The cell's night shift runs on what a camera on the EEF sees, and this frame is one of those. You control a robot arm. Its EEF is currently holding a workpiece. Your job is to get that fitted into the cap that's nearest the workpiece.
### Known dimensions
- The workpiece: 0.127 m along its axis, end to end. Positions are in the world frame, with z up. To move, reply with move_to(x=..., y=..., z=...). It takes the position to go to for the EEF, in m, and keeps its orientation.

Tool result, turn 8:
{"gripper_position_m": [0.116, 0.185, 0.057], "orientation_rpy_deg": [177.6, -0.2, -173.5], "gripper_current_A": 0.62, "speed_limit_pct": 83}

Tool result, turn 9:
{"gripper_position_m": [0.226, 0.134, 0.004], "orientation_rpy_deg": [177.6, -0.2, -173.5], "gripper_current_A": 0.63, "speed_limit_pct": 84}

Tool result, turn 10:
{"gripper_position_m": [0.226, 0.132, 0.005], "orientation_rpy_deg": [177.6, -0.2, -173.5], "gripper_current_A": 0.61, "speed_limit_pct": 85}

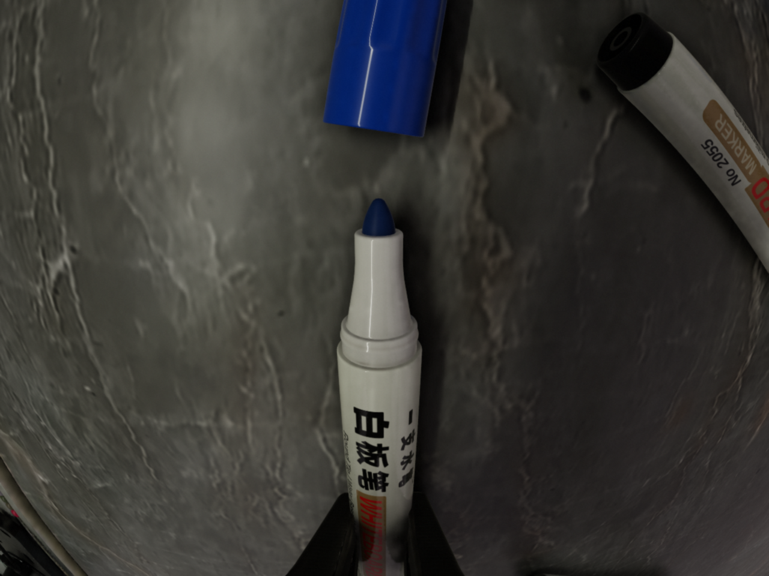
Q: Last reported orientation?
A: [177.6, -0.2, -173.5]
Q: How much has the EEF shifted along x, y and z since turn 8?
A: [0.110, -0.053, -0.052]
